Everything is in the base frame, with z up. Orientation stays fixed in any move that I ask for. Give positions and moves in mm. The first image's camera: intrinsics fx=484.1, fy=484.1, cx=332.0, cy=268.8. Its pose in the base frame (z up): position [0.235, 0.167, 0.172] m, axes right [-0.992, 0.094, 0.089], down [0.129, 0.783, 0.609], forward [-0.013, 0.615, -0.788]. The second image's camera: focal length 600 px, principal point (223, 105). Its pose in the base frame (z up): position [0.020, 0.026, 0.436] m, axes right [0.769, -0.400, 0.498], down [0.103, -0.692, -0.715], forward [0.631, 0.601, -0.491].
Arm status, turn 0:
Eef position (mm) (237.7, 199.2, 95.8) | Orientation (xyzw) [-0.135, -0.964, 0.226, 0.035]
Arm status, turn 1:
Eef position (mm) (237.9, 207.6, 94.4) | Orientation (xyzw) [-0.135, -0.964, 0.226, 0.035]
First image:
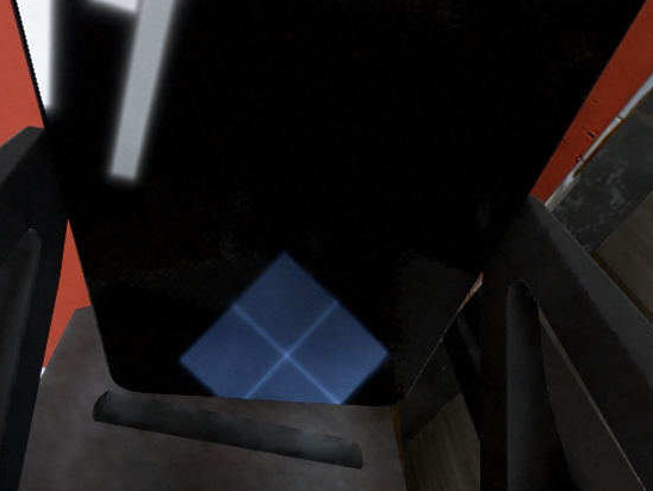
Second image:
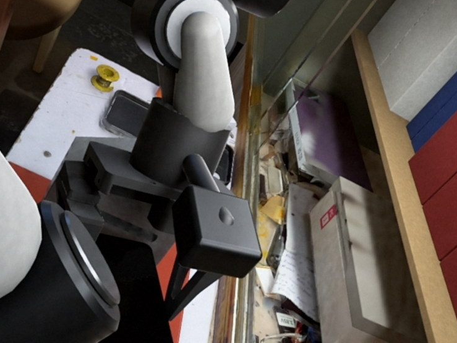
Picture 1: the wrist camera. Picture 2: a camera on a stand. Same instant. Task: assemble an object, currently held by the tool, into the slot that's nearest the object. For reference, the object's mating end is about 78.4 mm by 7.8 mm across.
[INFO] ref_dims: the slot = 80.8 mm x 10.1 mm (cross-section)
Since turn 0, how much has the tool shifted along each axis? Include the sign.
(0.2, 8.4, -1.4)
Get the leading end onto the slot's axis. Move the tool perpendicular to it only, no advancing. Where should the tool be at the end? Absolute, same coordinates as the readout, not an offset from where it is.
(238.3, 207.3, 96.3)
